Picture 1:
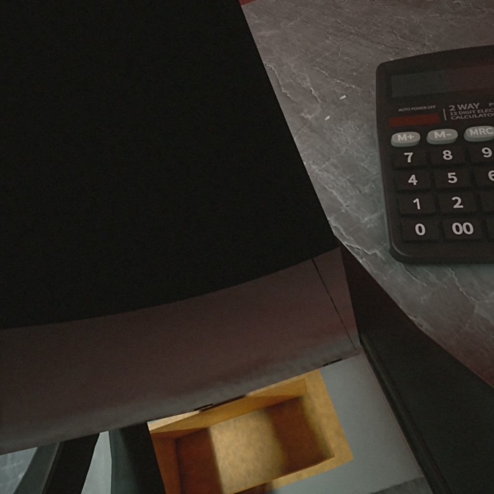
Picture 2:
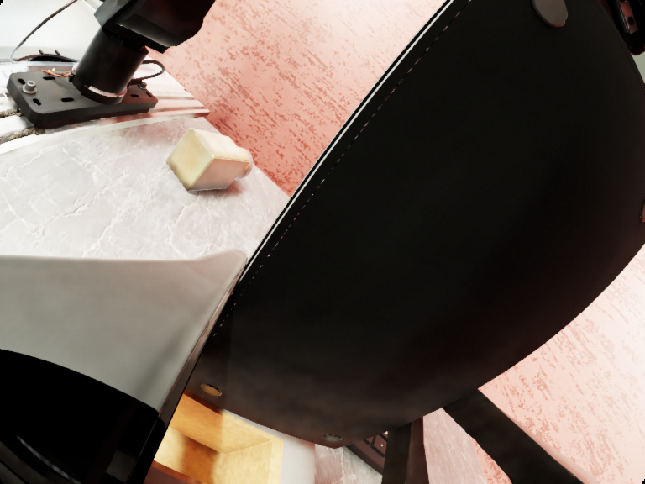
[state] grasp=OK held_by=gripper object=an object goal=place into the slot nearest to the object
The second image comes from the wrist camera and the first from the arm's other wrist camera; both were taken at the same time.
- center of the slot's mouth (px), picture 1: (230, 445)
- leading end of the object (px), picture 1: (263, 349)
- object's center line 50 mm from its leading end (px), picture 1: (208, 337)
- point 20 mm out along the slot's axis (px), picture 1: (216, 443)
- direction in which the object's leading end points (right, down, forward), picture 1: [0.32, 0.34, 0.89]
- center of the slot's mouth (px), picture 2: (188, 435)
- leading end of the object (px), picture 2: (268, 396)
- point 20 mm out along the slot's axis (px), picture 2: (217, 424)
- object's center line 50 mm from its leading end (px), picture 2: (349, 340)
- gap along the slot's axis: 10 mm
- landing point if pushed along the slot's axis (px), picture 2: (253, 404)
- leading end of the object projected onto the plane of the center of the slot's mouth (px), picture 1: (266, 356)
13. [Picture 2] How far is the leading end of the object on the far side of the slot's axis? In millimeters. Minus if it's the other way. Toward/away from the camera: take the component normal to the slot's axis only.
34
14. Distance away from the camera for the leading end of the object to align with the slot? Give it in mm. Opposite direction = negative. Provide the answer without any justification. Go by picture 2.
-34
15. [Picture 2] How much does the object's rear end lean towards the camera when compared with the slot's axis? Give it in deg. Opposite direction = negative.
14
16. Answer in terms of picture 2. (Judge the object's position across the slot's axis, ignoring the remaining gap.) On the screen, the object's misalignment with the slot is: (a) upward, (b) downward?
(a) upward
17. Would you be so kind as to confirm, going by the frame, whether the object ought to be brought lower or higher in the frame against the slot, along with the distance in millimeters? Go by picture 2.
Lower, 1 mm
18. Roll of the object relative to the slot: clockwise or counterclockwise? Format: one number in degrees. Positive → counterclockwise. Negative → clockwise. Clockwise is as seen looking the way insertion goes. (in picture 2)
-1
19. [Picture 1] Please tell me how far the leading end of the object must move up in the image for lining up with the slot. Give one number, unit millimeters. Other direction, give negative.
-31
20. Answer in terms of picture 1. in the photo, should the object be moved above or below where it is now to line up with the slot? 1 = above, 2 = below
2
